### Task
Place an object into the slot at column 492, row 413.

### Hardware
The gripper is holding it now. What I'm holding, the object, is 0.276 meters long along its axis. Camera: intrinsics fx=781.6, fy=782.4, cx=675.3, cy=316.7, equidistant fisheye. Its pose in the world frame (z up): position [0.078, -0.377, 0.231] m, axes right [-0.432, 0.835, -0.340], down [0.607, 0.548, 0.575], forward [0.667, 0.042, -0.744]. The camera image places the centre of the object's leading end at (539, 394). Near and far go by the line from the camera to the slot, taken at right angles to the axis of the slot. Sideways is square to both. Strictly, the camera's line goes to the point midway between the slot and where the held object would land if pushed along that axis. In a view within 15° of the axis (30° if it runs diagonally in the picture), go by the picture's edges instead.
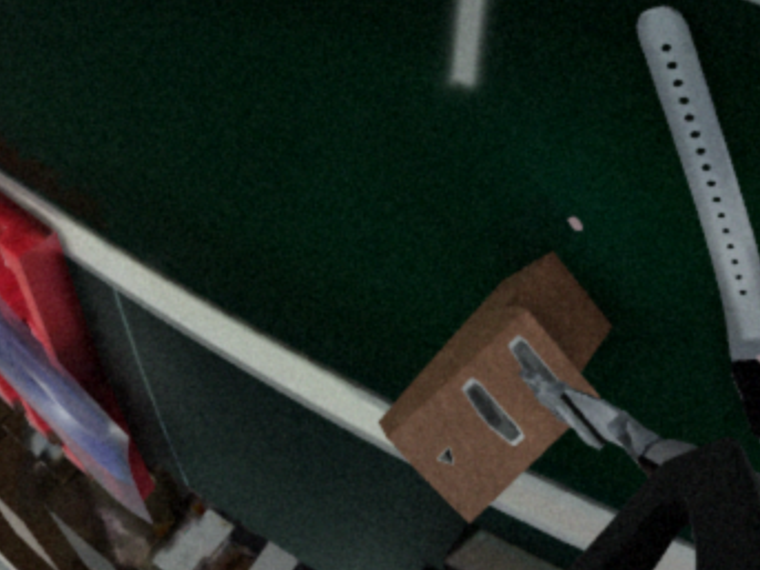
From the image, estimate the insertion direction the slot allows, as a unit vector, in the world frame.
[0.76, -0.36, -0.53]
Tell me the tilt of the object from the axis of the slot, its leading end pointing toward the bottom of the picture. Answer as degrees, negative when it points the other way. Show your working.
Leading end at (539, 394)
50 mm back along its center line: (600, 426)
If it were straight, that would be at (597, 421)
The difference has a component of 3.1 px toward the bottom of the picture
At about 3.96 px/mm, that's 3.1 / 3.96 = 0.8 mm
Its tail end leans asin(0.8 / 50) = 1° that way, so its leading end points toward the top of the picture
=> -1
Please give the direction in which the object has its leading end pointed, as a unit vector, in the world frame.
[0.75, -0.39, -0.54]
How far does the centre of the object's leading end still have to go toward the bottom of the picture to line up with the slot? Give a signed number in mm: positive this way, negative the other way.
12.7
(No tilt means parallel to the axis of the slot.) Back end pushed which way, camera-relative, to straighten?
Toward the camera.
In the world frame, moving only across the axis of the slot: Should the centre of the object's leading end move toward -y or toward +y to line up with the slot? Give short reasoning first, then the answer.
Move toward the bottom of the picture ≈ 12.7 mm, along [0.59, 0.08, 0.80]
Move further from the camera ≈ -5.0 mm, along [0.25, 0.93, -0.27]
y: 12.7 × 0.08 + -5.0 × 0.93 = -3.6 mm
=> -y
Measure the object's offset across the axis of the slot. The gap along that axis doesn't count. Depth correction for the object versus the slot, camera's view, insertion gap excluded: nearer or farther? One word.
nearer
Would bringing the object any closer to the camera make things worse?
No
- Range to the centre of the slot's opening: 26.1 cm
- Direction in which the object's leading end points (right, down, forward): [-0.46, -0.07, 0.88]
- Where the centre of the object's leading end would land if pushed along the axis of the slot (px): (523, 387)
